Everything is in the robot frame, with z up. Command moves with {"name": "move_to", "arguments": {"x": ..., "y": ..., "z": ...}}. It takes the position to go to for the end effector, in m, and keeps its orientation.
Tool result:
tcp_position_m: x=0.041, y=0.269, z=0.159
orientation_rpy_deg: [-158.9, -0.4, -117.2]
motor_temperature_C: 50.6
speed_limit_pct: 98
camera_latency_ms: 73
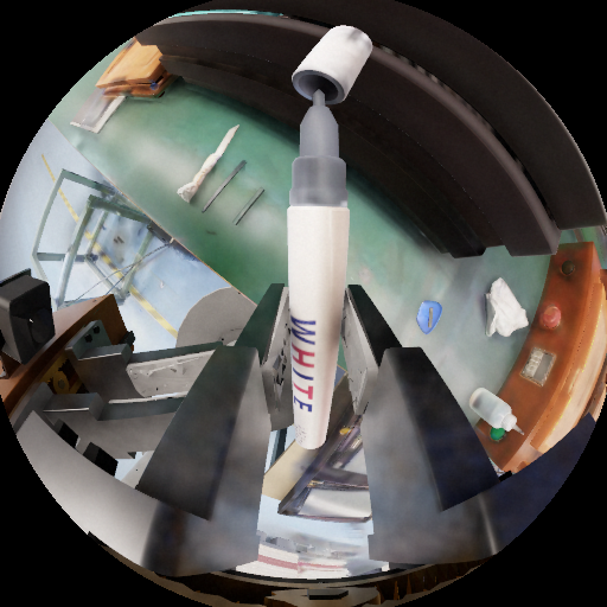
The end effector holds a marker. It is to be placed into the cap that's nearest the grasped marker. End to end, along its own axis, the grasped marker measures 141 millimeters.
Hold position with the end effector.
{"name": "move_to", "arguments": {"x": 0.041, "y": 0.269, "z": 0.159}}
